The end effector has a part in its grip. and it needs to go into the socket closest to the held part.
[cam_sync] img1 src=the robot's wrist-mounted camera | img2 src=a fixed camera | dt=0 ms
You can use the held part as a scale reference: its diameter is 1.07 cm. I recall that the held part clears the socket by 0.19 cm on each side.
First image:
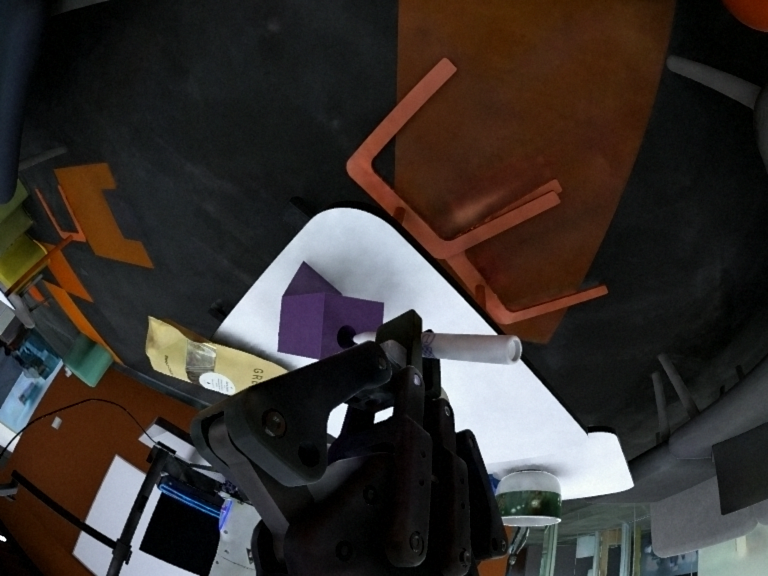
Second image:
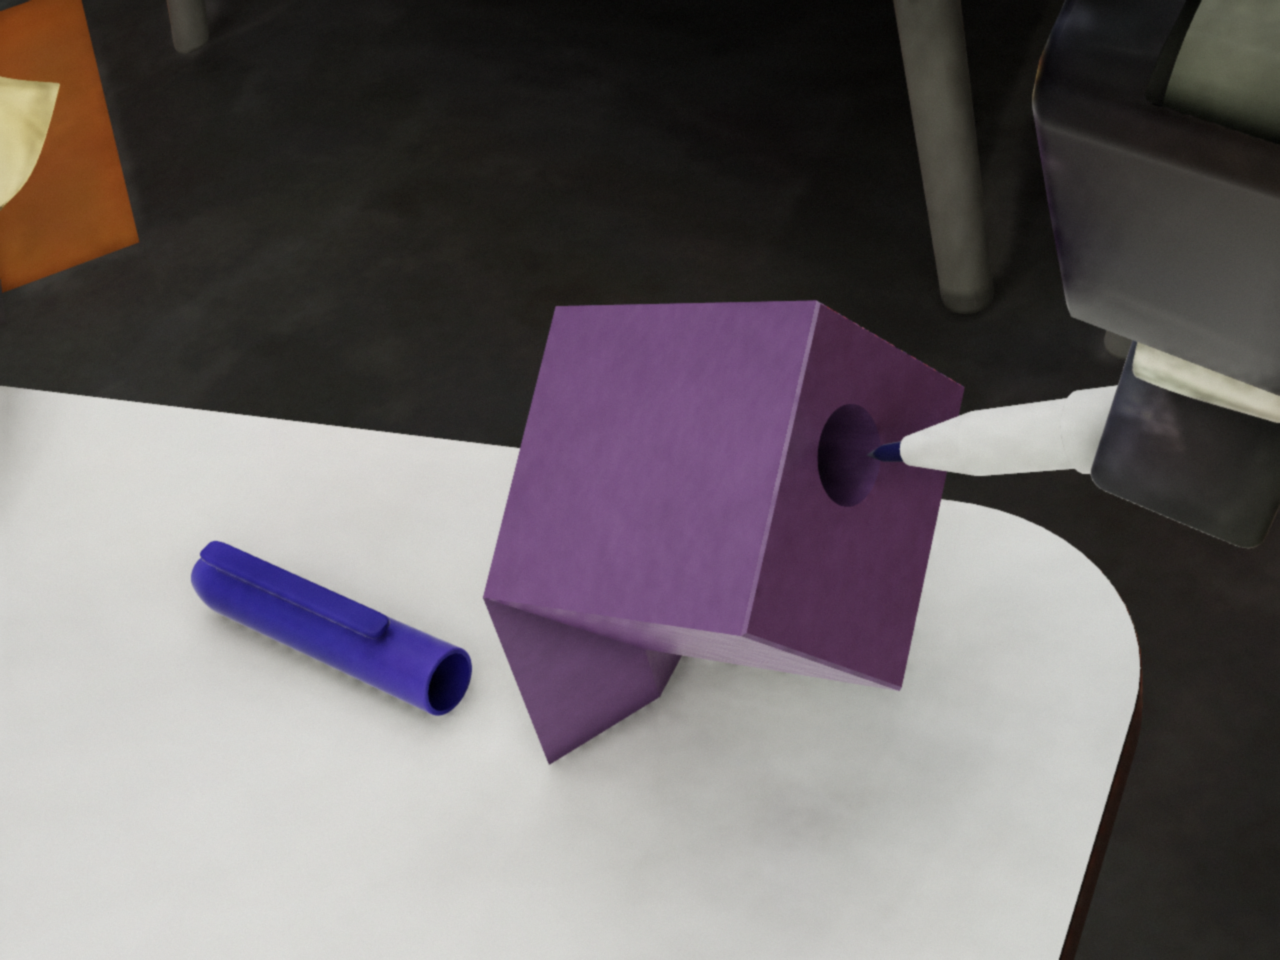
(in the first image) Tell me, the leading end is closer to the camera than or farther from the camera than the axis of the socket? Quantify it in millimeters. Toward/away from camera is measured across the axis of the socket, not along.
0 mm
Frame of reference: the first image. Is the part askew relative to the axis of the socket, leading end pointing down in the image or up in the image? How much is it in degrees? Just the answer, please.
Up, 1 degree
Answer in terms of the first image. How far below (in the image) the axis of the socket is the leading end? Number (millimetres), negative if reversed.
0
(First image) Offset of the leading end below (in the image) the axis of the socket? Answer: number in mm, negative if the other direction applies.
0
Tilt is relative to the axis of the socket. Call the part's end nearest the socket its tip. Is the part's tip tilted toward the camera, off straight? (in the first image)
No.
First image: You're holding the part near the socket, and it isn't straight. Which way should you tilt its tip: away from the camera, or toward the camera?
toward
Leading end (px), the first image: (350, 338)
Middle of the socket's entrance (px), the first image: (346, 337)
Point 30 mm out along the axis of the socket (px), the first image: (382, 339)
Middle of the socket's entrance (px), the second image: (849, 455)
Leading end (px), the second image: (866, 455)
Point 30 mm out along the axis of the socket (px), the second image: (1034, 465)
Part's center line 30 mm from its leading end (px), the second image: (1056, 434)
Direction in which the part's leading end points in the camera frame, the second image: [-0.73, 0.08, 0.68]
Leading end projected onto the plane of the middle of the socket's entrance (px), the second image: (848, 454)
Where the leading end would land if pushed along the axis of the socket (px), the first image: (346, 337)
